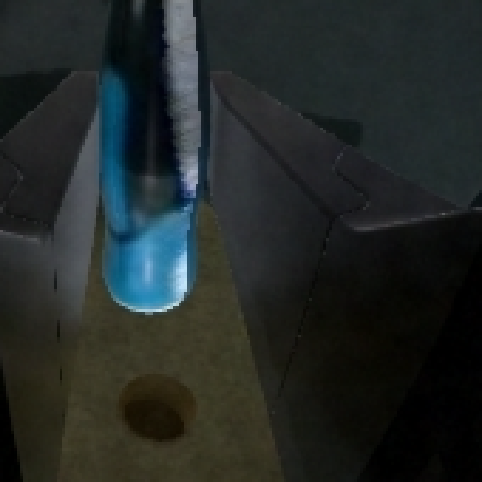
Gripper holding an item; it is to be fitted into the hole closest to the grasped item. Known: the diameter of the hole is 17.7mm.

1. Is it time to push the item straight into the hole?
No. Tilt the item's tail end 10° to the right and 11° toward the viewer, pivoting on its leading end. Shift the item 8.7 mm to the right and 4.0 mm toward the viewer. Then guide it straight in.
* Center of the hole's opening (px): [157, 407]
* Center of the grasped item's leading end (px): [148, 293]
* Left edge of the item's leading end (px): [111, 287]
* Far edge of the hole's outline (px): [167, 375]
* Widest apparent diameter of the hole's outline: 81 px
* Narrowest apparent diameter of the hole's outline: 67 px
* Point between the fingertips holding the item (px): [140, 100]
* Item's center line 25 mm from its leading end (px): [152, 179]
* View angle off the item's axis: 51°
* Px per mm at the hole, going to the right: 4.5
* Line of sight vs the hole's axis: 29°
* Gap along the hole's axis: 34.3 mm
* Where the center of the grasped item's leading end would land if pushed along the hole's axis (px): [124, 381]
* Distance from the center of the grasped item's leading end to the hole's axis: 9.6 mm
